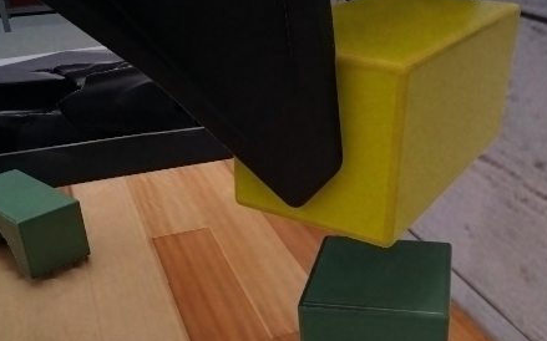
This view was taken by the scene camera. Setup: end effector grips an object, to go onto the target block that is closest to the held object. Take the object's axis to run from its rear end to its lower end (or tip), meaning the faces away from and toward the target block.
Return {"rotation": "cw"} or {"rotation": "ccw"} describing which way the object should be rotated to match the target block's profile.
{"rotation": "ccw"}
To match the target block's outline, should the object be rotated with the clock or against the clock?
against
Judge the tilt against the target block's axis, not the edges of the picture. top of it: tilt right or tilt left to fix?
left
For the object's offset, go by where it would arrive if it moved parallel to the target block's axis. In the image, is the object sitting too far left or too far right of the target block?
Right
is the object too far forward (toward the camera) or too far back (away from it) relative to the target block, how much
too far back, 3 mm
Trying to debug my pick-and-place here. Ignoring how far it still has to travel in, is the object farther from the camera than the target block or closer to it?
Farther
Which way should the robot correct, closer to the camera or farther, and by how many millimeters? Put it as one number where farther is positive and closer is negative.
-3 mm
